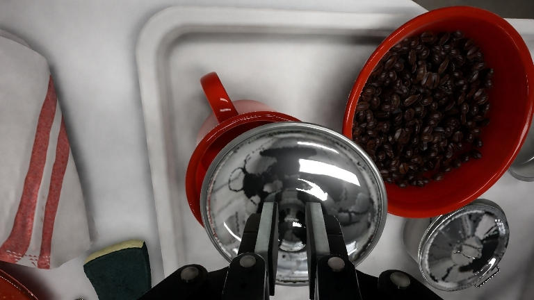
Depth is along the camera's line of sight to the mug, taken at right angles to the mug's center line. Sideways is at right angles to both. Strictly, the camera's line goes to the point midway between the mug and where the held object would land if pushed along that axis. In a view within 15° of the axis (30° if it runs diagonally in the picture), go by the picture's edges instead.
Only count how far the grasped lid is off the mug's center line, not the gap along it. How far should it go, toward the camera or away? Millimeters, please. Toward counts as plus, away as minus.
+3.8 mm
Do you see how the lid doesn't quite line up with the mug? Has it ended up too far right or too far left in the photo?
It's ended up too far right.
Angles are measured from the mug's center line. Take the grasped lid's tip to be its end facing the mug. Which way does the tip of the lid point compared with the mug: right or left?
Right
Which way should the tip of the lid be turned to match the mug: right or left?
Left
